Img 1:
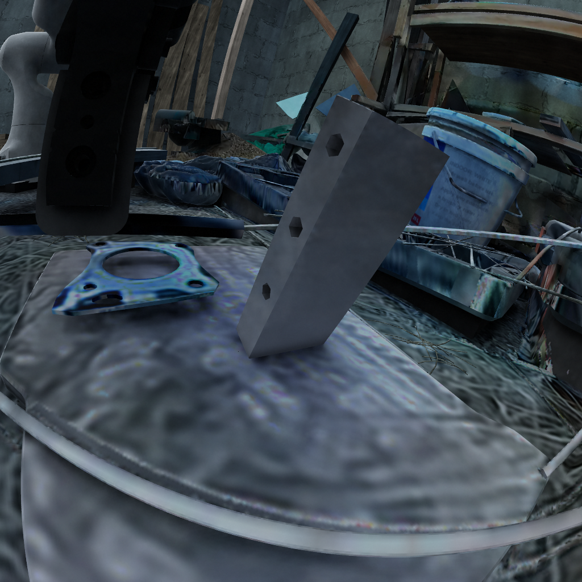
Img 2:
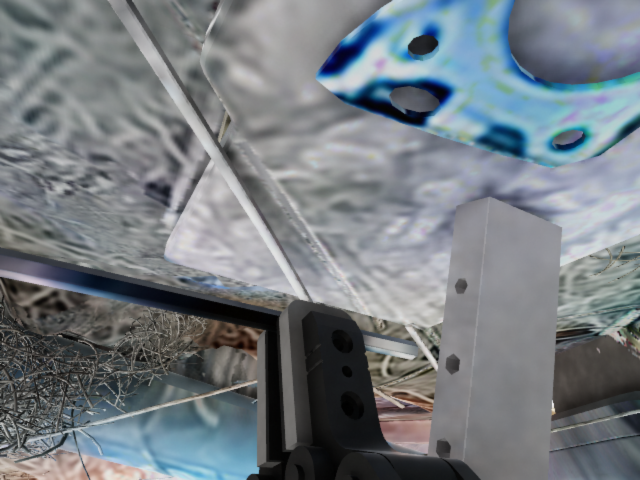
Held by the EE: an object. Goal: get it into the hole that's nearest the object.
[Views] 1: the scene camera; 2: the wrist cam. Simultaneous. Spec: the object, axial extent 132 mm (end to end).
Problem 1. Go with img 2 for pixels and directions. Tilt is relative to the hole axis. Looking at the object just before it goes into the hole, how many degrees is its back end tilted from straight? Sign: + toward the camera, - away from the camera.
+3°
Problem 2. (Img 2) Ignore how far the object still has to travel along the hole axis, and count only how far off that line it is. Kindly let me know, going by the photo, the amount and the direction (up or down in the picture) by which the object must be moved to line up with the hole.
Down, 2 mm
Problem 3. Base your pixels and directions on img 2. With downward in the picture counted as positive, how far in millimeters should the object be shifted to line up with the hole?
+2 mm
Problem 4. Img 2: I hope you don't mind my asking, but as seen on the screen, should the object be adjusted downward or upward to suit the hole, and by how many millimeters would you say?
Downward, 2 mm
